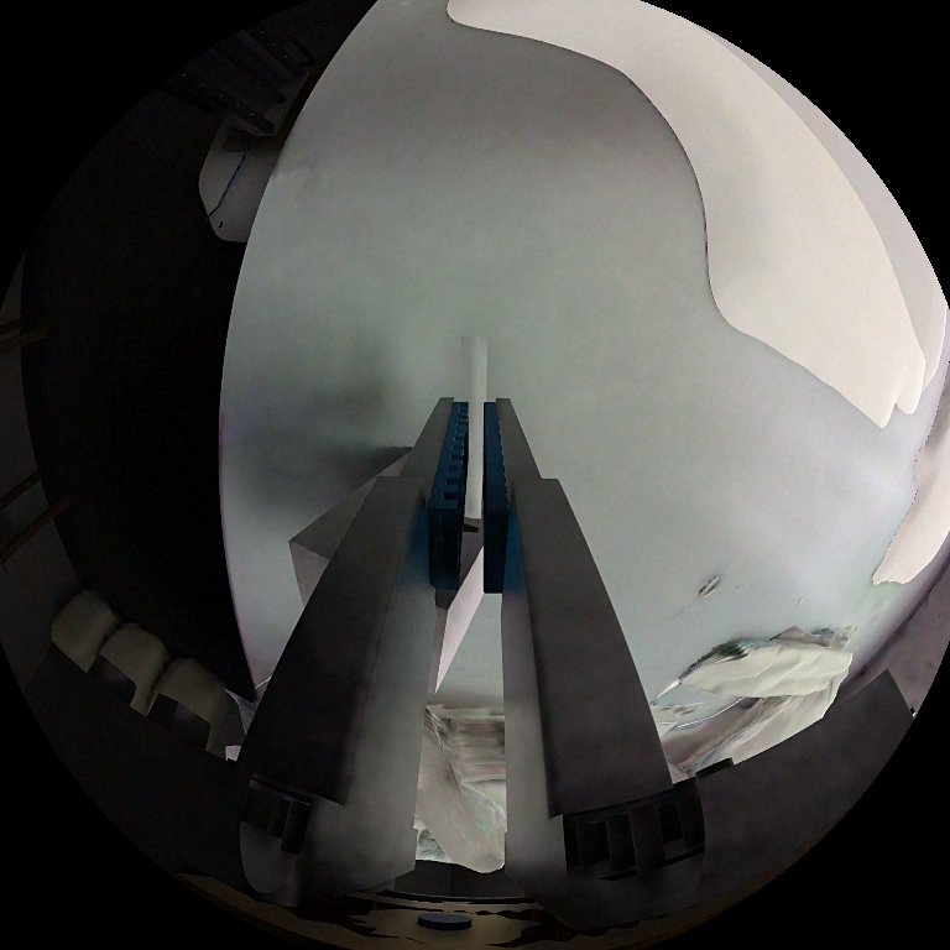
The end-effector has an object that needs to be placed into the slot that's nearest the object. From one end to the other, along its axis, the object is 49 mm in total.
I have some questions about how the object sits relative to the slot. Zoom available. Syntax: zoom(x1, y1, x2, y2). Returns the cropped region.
zoom(410, 430, 560, 580)
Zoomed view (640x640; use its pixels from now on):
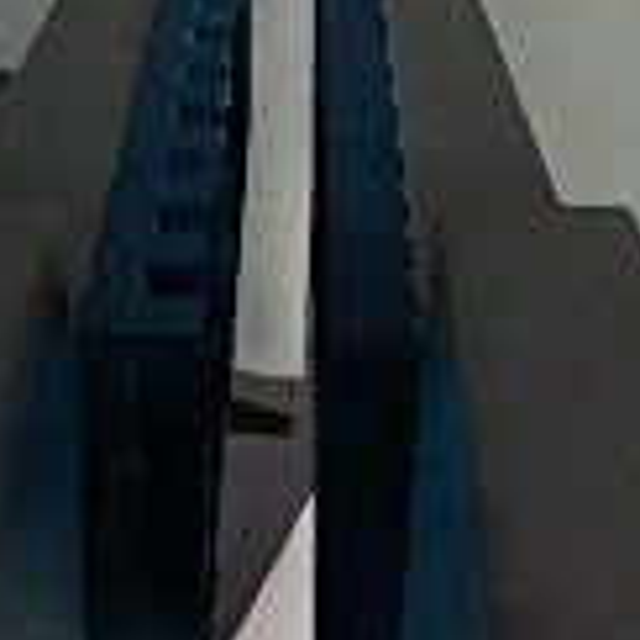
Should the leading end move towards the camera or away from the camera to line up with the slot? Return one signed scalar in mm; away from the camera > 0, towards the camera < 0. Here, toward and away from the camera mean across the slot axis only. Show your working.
Leading end at (266, 372), slot at (229, 414)
Gap along the axis ≈ 2.6 mm
Pushed straight in, it lands at (261, 404)
Its miss has a component of 15.0 px away from the camera
Scale that way ≈ 8.78 px/mm
Offset = 15.0 / 8.78 = 1.7 mm
So: -1.7
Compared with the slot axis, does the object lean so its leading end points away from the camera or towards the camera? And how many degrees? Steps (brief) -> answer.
If it were straight, the object would be seen about 56° from end-on
It's seen about 67° from end-on
Its rear end leans 67 - 56 = 11° away from the camera, so its leading end points towards the camera
So: 11° towards
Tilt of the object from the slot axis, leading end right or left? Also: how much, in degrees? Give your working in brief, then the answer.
Leading end at (266, 372)
20 mm back along its center line: (268, 69)
If it were straight, that would be at (316, 92)
The difference has a component of 51.5 px left
At about 16.56 px/mm, that's 51.5 / 16.56 = 3.1 mm
Its rear end leans asin(3.1 / 20) = 9° that way, so its leading end points right
So: 9° right
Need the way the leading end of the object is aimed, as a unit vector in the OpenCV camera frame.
[-0.01, 0.96, 0.28]
